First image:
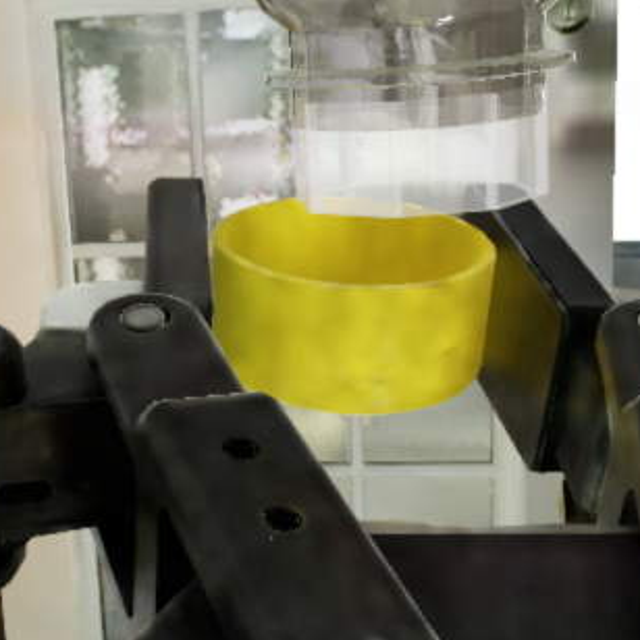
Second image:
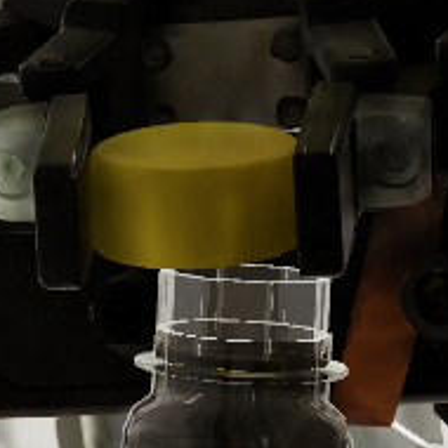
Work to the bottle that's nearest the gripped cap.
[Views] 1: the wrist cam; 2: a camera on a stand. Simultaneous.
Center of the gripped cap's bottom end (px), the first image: (351, 237)
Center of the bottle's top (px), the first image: (417, 198)
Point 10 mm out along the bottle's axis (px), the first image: (419, 280)
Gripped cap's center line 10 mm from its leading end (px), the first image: (345, 312)
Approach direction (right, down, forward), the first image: [-0.07, -0.97, -0.22]
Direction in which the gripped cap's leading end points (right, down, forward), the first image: [0.00, -0.93, -0.38]
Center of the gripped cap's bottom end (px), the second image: (199, 241)
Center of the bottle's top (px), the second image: (245, 271)
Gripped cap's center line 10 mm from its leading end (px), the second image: (196, 182)
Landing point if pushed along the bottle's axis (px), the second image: (198, 272)
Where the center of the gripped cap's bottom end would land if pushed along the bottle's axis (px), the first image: (350, 198)
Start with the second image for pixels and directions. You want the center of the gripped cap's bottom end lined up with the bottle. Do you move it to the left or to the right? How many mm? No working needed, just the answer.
Right, 7.7 mm
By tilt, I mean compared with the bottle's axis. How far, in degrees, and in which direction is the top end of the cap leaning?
5.2° to the left
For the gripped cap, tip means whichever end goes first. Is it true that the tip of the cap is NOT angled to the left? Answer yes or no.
yes
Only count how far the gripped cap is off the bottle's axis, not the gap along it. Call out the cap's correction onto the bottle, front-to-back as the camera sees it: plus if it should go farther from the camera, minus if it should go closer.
+3.1 mm
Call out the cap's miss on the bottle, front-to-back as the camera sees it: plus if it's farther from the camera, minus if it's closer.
-3.1 mm
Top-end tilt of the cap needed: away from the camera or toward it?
The top end needs tilting 9.3° away from the camera.
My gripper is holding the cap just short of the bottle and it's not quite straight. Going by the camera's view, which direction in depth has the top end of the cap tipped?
Toward the camera
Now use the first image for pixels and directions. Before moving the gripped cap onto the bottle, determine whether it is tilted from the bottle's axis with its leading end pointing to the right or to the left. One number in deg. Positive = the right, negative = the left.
6.1
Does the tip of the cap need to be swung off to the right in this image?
No.
